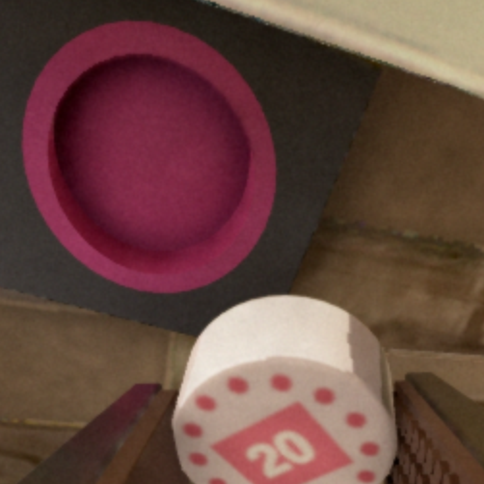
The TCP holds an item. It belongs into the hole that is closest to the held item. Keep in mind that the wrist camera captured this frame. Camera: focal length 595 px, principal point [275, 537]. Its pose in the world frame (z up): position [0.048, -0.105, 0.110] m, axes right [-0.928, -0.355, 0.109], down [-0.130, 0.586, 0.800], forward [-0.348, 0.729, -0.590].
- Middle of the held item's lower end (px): [288, 389]
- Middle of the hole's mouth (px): [154, 179]
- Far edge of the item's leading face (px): [287, 461]
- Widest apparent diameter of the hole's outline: 228 px
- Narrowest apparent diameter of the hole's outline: 198 px
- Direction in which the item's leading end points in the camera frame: [0.07, -0.79, 0.61]
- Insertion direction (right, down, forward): [-0.11, -0.80, 0.59]
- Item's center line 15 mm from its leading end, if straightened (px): [299, 451]
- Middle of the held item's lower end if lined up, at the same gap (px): [151, 294]
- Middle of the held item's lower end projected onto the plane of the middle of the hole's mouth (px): [266, 272]
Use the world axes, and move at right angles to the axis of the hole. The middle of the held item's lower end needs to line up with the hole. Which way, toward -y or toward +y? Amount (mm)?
-y, 11 mm
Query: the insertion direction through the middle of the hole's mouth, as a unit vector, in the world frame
[0.00, 0.00, -1.00]
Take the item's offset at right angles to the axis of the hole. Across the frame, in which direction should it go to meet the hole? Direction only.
left
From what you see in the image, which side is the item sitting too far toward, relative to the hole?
The right
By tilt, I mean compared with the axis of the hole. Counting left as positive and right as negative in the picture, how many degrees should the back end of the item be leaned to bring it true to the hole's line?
-10°
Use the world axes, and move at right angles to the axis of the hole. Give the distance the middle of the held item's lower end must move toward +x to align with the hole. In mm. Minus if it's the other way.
26
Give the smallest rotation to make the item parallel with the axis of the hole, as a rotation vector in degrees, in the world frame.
[2, -10, 0]
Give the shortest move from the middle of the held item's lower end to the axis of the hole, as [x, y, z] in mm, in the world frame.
[25.6, -10.6, 0.0]
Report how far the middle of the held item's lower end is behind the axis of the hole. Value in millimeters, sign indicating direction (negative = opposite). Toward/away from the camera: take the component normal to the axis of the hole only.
19
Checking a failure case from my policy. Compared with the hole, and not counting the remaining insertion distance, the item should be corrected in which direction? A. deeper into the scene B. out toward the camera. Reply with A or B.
B
